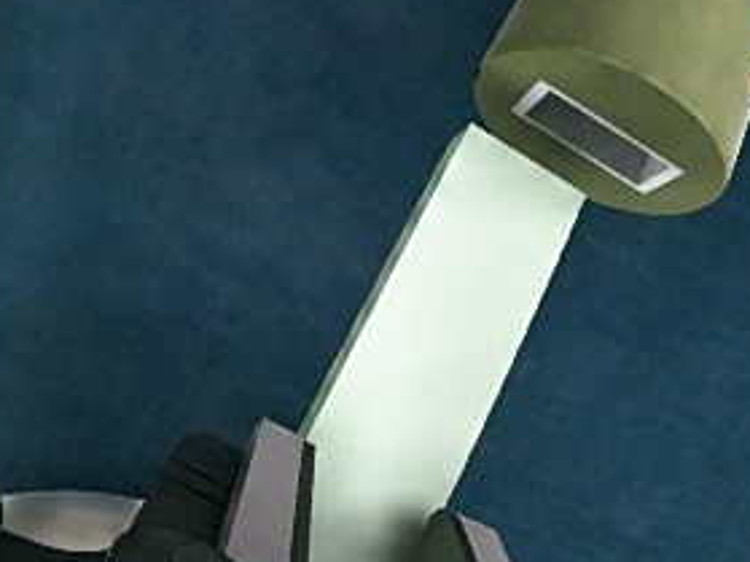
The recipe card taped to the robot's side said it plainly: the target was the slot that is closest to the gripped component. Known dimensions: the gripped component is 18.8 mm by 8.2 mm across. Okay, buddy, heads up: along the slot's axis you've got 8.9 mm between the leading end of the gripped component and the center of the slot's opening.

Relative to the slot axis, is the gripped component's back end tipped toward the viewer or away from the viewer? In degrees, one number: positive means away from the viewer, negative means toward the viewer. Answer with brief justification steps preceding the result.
If it were straight, the gripped component would be seen about 65° from end-on
It's seen about 65° from end-on
Its back end leans 65 - 65 = 0°
So: 0
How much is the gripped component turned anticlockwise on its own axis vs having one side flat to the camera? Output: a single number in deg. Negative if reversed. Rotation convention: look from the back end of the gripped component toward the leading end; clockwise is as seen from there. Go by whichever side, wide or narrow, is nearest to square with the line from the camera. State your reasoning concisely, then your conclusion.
Across its leading end, its midline runs from (460, 132) to (572, 201)
Square to the camera, that would run from (456, 138) to (578, 196)
So it's rolled about 14° clockwise
So: -14
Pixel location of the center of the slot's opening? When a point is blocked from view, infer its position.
(596, 140)
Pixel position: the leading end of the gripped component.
(517, 167)
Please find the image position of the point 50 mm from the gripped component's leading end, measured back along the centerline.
(353, 502)
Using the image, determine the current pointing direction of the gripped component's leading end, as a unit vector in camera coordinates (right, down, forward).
[0.41, -0.81, 0.42]
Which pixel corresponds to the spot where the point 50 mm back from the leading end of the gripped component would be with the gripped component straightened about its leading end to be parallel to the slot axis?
(347, 499)
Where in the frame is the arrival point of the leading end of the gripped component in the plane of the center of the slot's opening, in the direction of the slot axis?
(542, 117)
